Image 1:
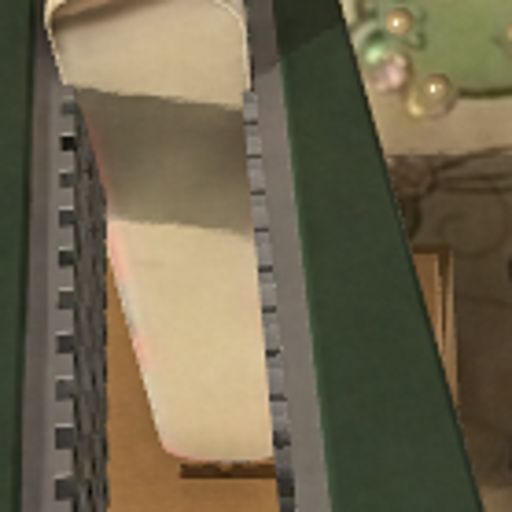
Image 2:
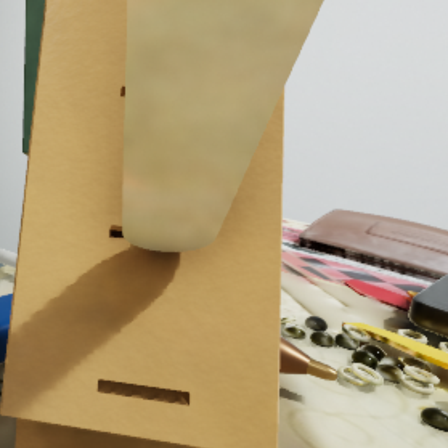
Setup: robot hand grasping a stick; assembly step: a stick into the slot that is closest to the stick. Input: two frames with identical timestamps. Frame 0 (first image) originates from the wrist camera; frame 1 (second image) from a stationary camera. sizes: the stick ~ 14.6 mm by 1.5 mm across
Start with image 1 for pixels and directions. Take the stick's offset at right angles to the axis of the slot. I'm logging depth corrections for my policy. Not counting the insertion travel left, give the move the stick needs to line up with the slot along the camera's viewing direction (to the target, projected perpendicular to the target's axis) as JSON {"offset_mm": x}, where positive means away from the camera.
{"offset_mm": -2.4}
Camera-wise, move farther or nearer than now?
Nearer
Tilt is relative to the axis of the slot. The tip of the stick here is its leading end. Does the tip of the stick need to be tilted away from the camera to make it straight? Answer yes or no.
no
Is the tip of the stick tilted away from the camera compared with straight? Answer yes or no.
yes
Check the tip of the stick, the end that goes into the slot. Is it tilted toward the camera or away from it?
Away from it
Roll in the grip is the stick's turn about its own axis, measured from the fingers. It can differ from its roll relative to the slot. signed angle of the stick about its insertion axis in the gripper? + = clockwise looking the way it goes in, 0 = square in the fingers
+6°
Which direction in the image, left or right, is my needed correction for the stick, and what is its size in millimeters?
Right, 1.6 mm
